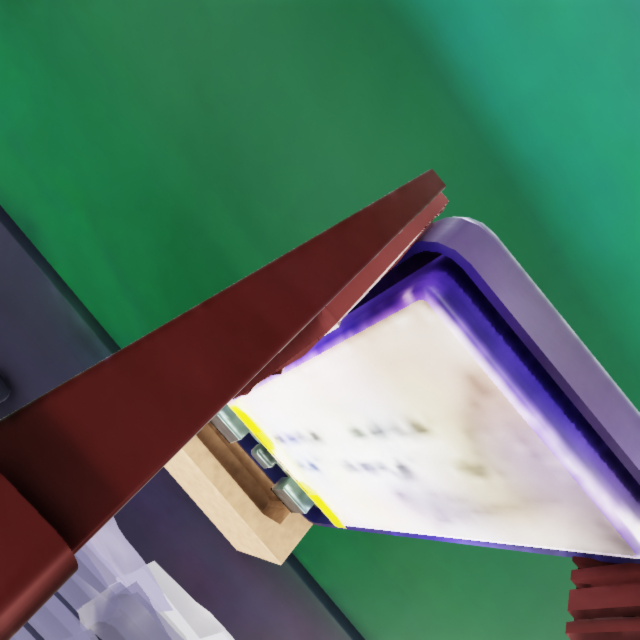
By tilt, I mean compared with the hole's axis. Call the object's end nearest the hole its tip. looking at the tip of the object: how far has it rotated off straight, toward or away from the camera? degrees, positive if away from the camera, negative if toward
+4°

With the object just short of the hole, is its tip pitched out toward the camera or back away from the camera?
Back away from the camera

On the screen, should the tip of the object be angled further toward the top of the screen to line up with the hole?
Yes
